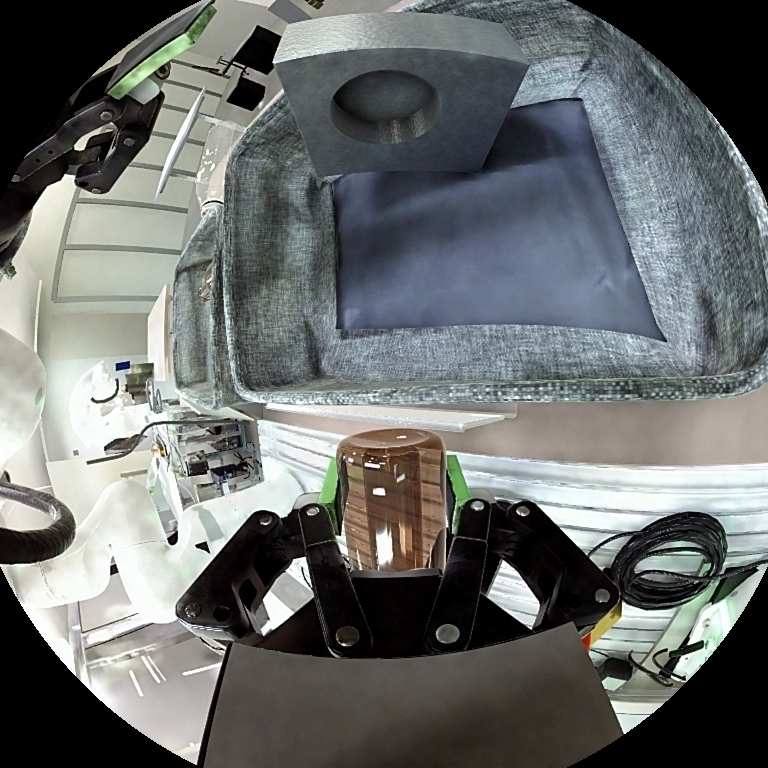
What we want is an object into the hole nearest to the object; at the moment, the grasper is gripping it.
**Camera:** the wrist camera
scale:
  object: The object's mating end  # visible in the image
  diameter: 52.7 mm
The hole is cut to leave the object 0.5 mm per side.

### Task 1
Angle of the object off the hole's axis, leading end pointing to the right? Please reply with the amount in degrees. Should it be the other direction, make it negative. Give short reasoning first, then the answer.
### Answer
Leading end at [389, 436]
50 mm back along its center line: [395, 529]
If it were straight, that would be at [394, 528]
The difference has a component of 1.1 px to the right
At about 1.94 px/mm, that's 1.1 / 1.94 = 0.6 mm
Its tail end leans asin(0.6 / 50) = 1° that way, so its leading end points to the left
=> -1
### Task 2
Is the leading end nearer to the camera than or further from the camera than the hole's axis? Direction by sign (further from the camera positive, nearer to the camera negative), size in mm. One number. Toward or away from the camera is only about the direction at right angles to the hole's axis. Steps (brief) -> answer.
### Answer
Leading end at [389, 436], hole at [385, 110]
Gap along the axis ≈ 156.7 mm
Pushed straight in, it lands at [373, 148]
Its miss has a component of 36.7 px further from the camera
Scale that way ≈ 1.23 px/mm
Offset = 36.7 / 1.23 = 29.8 mm
=> 29.8
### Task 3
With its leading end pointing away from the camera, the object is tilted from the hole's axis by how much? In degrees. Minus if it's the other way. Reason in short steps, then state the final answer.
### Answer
If it were straight, the object would be seen about 104° from end-on
It's seen about 103° from end-on
Its tail end leans 104 - 103 = 1° nearer to the camera, so its leading end points further from the camera
=> 1
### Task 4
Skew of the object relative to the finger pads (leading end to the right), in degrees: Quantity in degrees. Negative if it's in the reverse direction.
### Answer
-2
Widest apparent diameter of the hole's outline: 112 px
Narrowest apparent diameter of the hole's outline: 74 px
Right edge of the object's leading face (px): [440, 433]
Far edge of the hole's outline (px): [387, 144]
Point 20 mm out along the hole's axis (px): [388, 136]
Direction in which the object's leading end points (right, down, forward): [-0.07, -1.00, -0.04]
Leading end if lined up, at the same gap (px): [409, 454]
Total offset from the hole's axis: 31.0 mm
